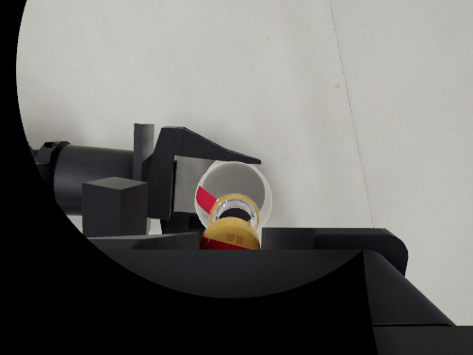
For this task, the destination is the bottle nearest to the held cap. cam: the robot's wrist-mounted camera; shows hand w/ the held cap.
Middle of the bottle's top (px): [235, 225]
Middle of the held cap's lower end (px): [230, 244]
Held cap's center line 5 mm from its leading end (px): [230, 248]
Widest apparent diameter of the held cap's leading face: 59 px
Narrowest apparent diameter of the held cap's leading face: 54 px
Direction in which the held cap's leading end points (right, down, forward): [-0.06, -0.24, 0.97]
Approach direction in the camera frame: [-0.06, -0.24, 0.97]
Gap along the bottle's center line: 23.7 mm
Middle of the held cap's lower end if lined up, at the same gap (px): [235, 241]
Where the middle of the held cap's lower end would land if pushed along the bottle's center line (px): [230, 228]

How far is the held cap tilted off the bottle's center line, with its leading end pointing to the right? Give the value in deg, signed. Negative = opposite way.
0

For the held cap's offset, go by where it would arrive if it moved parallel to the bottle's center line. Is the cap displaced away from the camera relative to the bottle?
Yes
